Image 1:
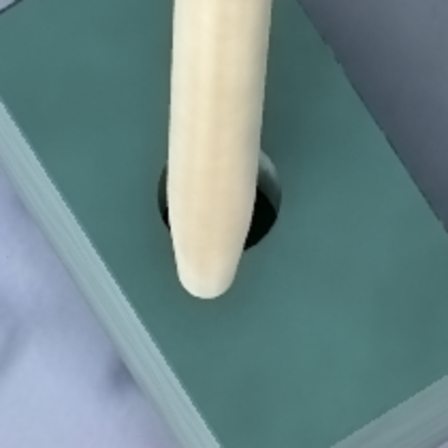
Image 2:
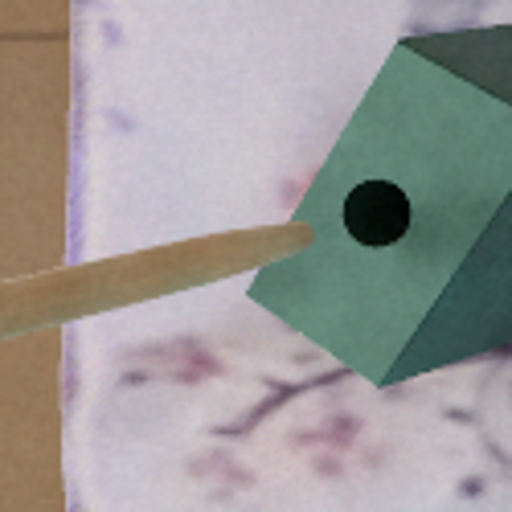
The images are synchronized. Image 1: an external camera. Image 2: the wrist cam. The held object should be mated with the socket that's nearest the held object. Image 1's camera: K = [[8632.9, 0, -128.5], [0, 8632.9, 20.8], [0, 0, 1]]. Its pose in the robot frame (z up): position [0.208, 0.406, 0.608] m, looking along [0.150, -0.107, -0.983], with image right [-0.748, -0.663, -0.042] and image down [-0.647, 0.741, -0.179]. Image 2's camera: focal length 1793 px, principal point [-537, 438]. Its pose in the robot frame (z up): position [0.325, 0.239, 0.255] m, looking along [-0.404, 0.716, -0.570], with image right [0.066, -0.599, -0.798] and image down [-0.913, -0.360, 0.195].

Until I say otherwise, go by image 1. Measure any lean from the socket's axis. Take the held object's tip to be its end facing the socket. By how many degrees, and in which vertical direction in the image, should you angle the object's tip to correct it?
4° up
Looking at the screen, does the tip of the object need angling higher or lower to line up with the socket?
Higher
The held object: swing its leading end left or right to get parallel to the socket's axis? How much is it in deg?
Right, 1°
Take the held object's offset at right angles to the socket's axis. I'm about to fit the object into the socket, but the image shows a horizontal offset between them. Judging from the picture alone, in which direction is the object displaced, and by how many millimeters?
Left, 0.9 mm.
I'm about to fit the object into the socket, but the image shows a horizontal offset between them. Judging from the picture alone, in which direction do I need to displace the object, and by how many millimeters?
Right, 0.9 mm.
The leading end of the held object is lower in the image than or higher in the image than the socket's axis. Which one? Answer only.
Lower
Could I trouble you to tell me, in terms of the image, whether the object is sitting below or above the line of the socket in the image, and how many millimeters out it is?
Below, 6.2 mm
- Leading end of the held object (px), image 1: [206, 273]
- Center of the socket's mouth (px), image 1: [219, 194]
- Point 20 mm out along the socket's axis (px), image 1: [218, 145]
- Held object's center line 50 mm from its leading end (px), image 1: [217, 90]
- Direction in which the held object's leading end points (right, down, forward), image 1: [0.02, 0.25, 0.97]
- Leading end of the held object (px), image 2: [302, 235]
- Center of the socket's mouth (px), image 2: [376, 213]
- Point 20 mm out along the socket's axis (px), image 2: [287, 235]
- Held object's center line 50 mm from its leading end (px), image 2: [80, 291]
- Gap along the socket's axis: 5.8 mm
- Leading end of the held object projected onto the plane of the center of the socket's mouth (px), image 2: [327, 229]
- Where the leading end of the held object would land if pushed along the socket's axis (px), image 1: [206, 287]
